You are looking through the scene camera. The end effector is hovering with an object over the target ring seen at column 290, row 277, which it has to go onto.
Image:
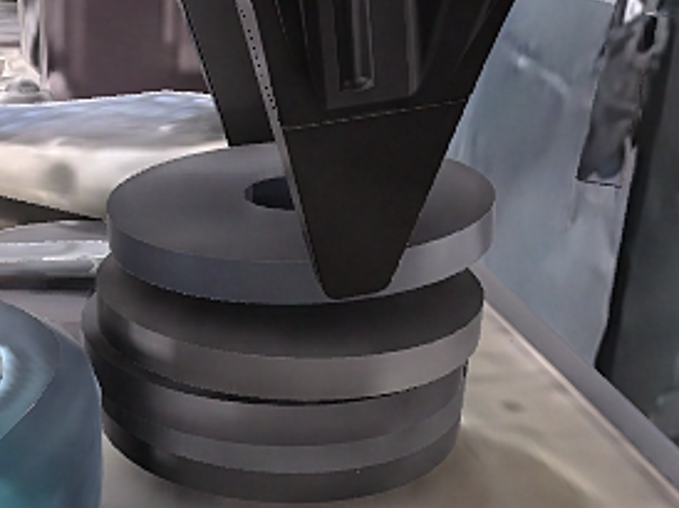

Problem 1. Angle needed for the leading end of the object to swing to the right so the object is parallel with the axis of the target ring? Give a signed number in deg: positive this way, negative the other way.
-5
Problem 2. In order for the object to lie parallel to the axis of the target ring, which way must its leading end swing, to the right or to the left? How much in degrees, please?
Left, 5 degrees
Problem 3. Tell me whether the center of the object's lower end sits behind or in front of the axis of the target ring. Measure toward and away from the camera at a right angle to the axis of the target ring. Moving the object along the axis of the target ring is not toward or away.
Behind
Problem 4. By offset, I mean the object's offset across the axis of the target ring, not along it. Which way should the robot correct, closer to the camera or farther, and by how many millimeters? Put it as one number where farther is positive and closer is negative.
-5.9 mm
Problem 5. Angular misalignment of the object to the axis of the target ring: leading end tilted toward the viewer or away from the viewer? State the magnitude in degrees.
Away, 1 degree
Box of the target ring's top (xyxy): [96, 217, 484, 359]
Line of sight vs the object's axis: 71 degrees
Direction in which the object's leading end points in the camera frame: [0.04, 0.92, 0.38]
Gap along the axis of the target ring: 7.9 mm
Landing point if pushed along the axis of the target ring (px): (298, 266)
